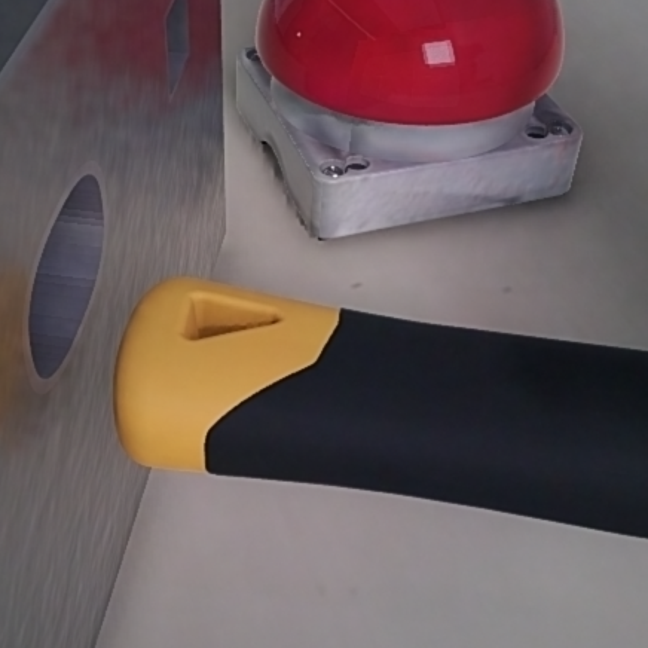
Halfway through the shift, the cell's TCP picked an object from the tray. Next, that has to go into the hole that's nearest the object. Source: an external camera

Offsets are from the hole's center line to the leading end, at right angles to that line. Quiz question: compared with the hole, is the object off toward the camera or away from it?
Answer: Away from it

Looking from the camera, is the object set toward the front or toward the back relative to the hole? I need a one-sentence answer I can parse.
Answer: It is set toward the back.

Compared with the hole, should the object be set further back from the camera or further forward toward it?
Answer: Further forward

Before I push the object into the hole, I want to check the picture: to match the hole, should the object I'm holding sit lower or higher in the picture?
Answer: higher

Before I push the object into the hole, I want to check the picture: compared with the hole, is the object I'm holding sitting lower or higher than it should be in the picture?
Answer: lower

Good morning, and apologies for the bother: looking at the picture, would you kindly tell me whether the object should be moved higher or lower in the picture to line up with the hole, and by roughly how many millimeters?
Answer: Higher, by 13.5 mm
